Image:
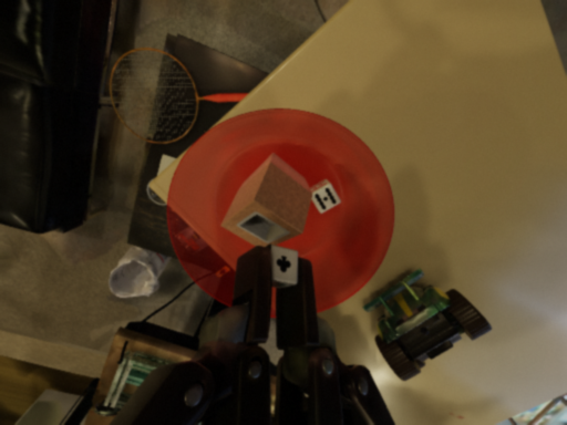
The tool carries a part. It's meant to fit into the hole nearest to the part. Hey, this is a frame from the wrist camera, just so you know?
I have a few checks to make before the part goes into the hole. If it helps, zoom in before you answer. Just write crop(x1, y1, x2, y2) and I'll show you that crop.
crop(210, 190, 340, 320)
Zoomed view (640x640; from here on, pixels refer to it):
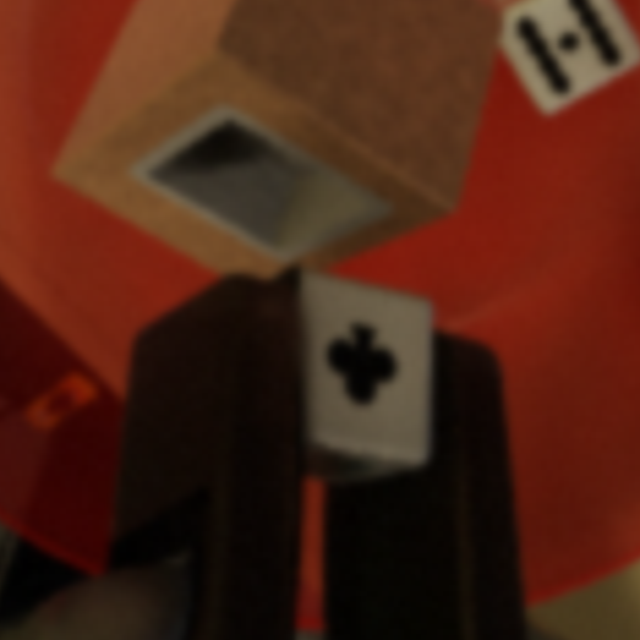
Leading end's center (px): [325, 298]
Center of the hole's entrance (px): [256, 190]
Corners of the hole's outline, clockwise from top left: [145, 174], [233, 115], [374, 207], [276, 254]
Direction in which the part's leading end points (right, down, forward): [0.07, -0.89, 0.45]
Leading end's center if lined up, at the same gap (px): [232, 255]
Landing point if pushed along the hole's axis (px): [345, 232]
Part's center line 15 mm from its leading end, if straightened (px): [280, 440]
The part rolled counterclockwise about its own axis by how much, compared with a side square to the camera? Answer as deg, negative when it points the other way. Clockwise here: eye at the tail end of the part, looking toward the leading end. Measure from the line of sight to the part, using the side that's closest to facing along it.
-27
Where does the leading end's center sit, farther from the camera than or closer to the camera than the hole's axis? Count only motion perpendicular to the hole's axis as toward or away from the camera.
Farther
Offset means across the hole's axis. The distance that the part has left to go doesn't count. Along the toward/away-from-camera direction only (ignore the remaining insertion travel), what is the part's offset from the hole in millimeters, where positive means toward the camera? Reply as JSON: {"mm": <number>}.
{"mm": -2}
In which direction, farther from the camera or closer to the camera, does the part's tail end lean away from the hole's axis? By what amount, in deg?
Farther, 8 degrees
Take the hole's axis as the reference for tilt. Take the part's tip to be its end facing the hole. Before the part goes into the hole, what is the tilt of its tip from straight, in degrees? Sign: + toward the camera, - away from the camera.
+8°
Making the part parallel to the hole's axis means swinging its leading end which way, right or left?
Right
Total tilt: 14 degrees
